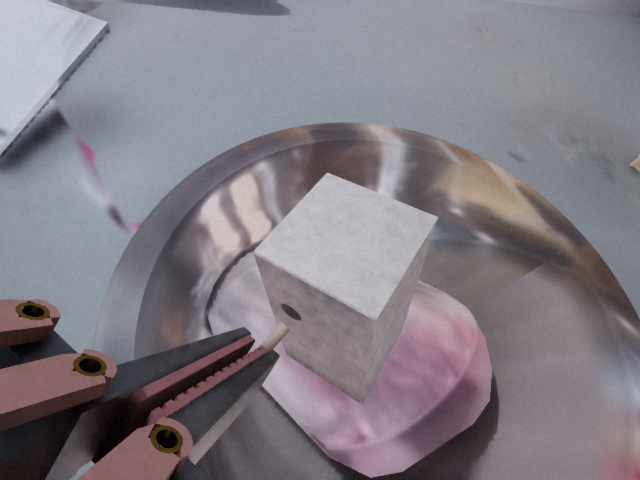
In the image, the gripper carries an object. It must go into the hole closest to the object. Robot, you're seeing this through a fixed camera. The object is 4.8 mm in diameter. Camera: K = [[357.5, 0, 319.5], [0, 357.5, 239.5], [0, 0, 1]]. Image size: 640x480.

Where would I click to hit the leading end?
[285, 326]
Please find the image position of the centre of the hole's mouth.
[290, 312]
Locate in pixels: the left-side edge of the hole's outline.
[280, 304]
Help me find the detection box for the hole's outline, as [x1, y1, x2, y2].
[280, 303, 301, 320]
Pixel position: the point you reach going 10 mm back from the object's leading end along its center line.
[267, 345]
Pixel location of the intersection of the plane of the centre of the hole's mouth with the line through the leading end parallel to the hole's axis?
[293, 315]
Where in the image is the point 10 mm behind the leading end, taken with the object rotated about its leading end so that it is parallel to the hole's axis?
[269, 346]
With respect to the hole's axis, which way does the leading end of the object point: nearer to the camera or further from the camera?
Nearer
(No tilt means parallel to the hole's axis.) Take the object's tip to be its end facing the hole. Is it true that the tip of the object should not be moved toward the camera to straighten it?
Yes
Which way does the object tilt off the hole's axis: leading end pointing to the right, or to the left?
Right
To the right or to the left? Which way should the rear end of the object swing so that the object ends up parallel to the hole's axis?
Right
